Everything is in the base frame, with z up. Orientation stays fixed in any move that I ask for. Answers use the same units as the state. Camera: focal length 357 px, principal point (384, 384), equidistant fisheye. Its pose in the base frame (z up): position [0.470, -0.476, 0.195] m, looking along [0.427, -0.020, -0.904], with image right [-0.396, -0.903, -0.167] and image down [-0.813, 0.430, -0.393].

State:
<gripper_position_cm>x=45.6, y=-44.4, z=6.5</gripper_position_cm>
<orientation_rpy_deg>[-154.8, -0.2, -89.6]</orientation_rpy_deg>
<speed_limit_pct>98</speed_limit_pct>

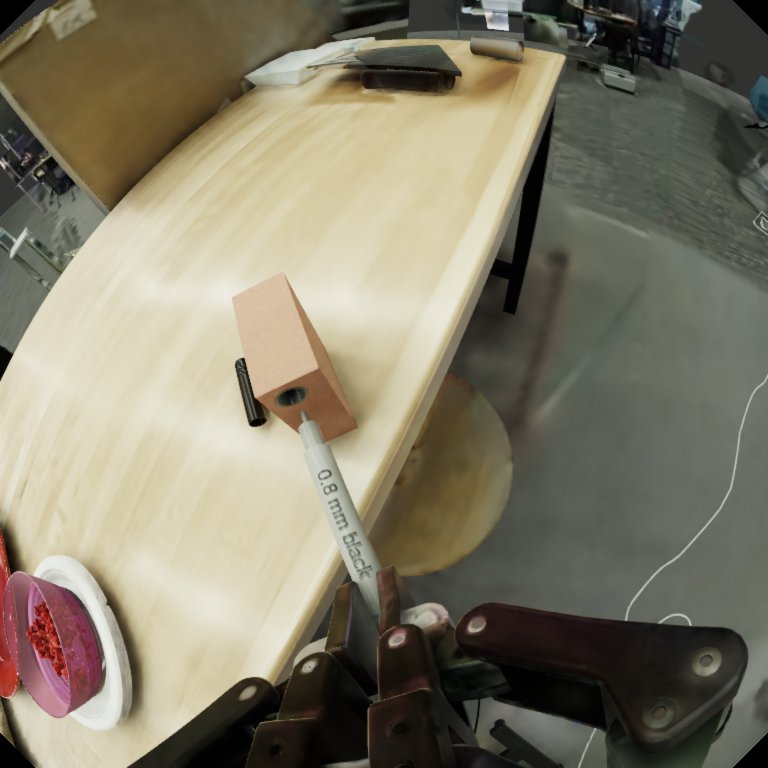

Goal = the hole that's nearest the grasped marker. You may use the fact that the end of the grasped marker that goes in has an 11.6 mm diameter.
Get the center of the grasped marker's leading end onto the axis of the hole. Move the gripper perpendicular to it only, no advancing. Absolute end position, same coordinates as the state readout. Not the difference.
x=45.6, y=-44.4, z=7.5
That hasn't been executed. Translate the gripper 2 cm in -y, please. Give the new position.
x=45.6, y=-46.4, z=6.5
